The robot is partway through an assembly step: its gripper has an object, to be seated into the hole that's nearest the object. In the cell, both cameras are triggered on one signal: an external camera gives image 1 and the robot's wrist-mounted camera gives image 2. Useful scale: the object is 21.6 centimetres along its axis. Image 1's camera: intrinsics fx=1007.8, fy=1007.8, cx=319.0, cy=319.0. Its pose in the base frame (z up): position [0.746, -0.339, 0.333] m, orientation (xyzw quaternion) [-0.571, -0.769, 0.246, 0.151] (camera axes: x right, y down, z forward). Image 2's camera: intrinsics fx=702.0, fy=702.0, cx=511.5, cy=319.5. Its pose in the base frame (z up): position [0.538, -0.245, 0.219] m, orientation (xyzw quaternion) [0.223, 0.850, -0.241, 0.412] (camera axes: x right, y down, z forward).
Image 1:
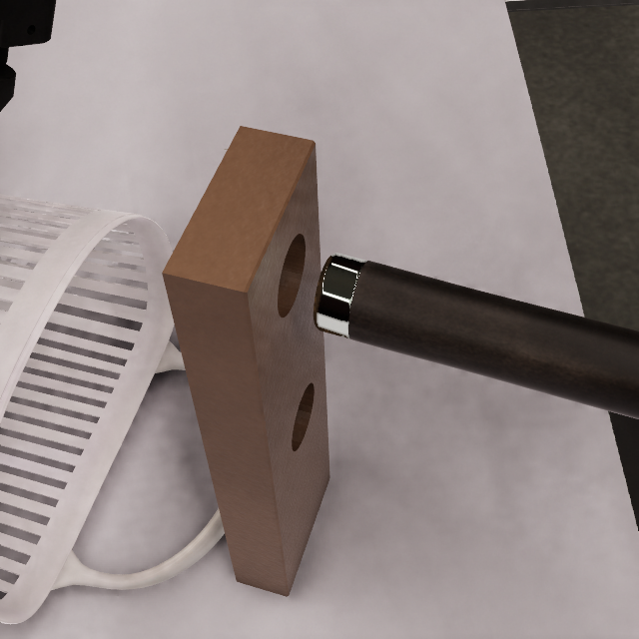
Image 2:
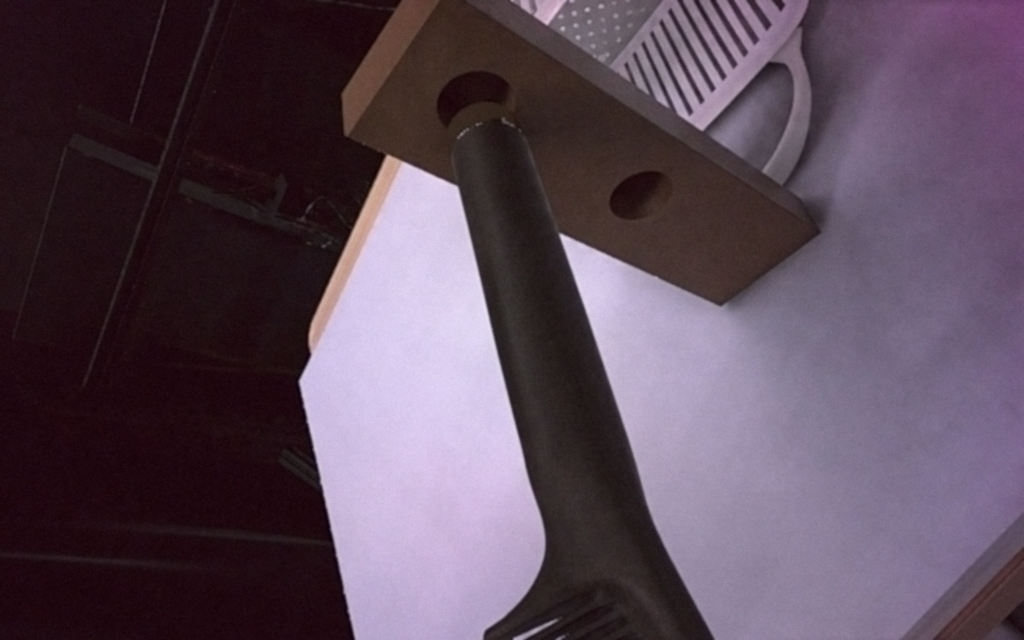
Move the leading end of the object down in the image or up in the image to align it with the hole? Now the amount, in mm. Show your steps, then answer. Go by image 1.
Leading end at (322,290), hole at (291,275)
Gap along the axis ≈ 8.0 mm
Pushed straight in, it lands at (290,282)
Its miss has a component of 7.2 px down in the image
Scale that way ≈ 4.24 px/mm
Offset = 7.2 / 4.24 = 1.7 mm
Answer: 1.7 mm up
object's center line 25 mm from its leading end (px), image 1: (426,315)
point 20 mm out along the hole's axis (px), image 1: (373,294)
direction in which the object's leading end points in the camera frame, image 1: [-0.95, -0.24, 0.20]
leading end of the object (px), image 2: (483,130)
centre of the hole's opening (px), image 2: (476,105)
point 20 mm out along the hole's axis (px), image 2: (488,156)
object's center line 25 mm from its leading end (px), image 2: (500,198)
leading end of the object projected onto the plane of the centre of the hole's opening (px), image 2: (478,111)
